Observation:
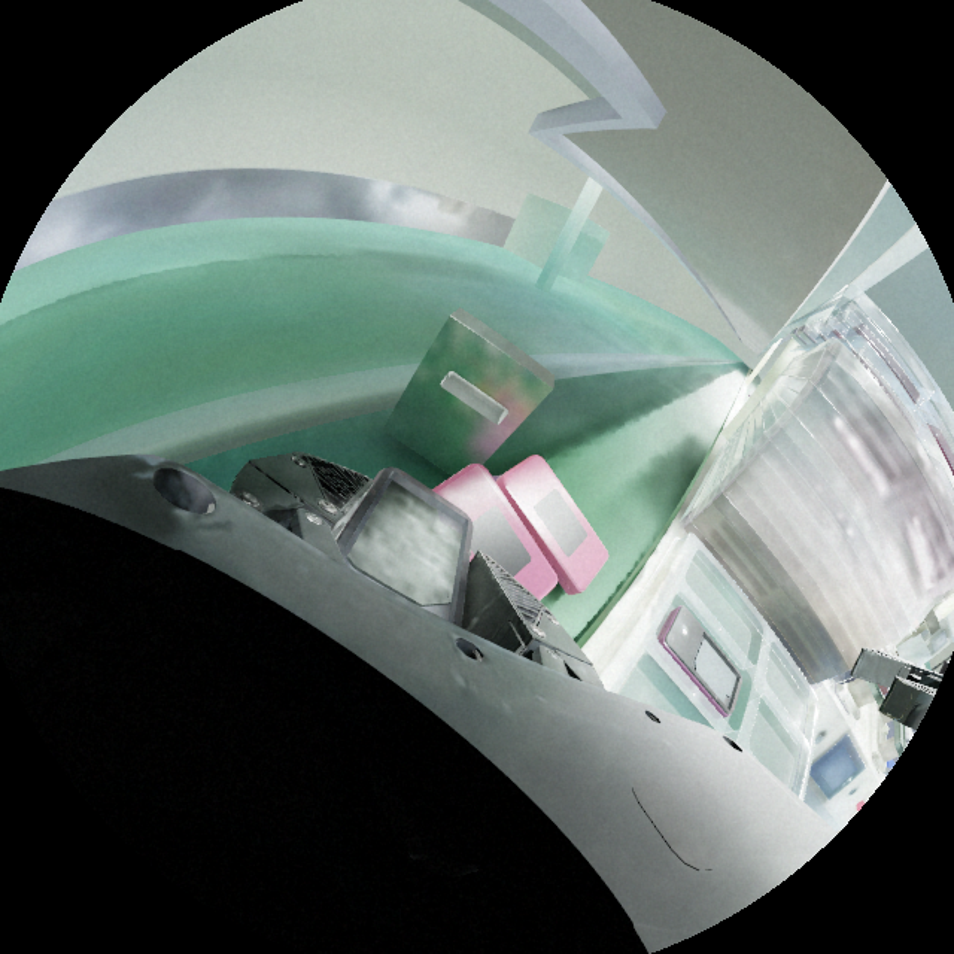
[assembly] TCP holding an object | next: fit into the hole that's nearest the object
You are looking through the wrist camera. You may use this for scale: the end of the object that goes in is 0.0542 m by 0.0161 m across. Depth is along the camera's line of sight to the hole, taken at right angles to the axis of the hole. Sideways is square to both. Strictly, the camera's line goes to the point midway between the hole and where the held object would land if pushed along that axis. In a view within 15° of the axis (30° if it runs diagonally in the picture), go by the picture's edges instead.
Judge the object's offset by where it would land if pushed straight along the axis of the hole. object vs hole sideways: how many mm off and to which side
2 mm, right

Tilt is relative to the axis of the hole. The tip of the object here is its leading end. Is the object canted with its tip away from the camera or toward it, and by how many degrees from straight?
Tip away from the camera, 17°

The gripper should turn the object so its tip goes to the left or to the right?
So the tip goes to the right.
